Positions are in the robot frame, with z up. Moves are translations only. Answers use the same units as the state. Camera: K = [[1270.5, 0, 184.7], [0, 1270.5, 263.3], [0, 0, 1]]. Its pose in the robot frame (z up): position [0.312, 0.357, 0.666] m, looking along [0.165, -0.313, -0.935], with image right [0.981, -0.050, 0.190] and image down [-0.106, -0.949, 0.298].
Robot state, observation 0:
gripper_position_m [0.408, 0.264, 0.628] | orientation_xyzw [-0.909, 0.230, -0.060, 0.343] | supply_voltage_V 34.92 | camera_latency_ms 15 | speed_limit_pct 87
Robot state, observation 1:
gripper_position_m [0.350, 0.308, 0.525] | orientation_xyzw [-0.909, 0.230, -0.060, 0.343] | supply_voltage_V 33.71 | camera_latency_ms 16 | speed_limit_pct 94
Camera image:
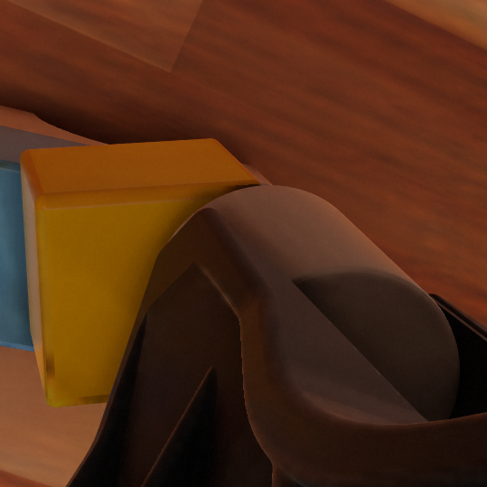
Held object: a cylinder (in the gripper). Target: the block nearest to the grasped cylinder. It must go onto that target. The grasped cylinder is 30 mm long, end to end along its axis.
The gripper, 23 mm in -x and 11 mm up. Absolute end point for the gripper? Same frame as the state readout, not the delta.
[0.327, 0.308, 0.536]

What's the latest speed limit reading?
94%

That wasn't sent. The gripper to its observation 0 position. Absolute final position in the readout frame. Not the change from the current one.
[0.408, 0.264, 0.628]
